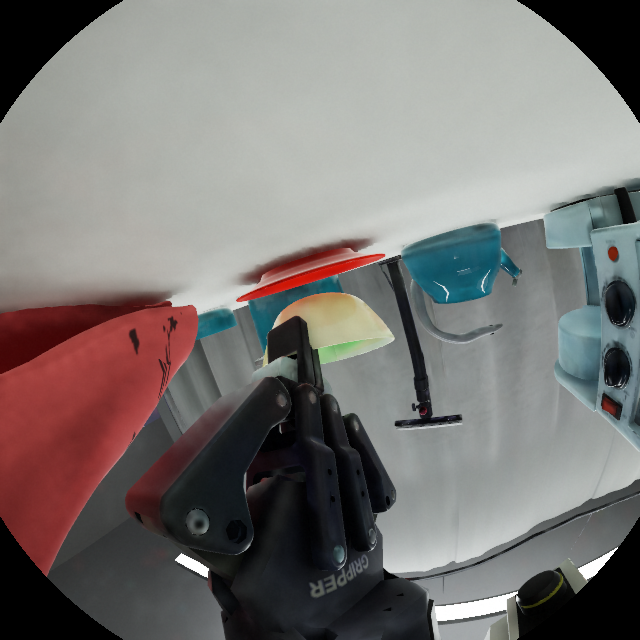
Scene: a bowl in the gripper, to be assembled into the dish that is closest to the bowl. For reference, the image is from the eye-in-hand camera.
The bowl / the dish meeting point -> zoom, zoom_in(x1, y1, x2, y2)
zoom_in(190, 190, 400, 400)
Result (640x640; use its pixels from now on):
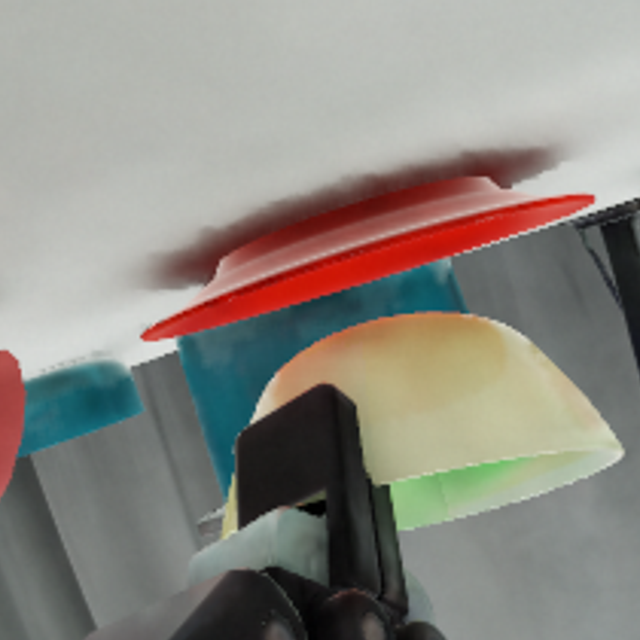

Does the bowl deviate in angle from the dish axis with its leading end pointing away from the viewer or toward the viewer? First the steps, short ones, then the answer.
If it were straight, the bowl would be seen about 92° from end-on
It's seen about 71° from end-on
Its rear end leans 92 - 71 = 21° toward the viewer, so its leading end points away from the viewer
=> Away

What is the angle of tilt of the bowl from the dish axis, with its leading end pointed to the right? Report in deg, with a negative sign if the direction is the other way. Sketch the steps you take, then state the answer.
Leading end at (387, 341)
30 mm back along its center line: (417, 478)
If it were straight, that would be at (429, 473)
The difference has a component of 12.4 px to the left
At about 4.78 px/mm, that's 12.4 / 4.78 = 2.6 mm
Its rear end leans asin(2.6 / 30) = 5° that way, so its leading end points to the right
=> 5

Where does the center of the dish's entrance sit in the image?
(363, 271)

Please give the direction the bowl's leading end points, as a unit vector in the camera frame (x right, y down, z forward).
[-0.21, -0.94, 0.26]

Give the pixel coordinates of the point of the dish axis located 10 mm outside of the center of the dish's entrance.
(377, 316)

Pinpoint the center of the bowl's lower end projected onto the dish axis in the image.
(385, 341)

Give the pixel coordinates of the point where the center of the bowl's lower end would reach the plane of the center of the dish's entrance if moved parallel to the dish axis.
(364, 270)
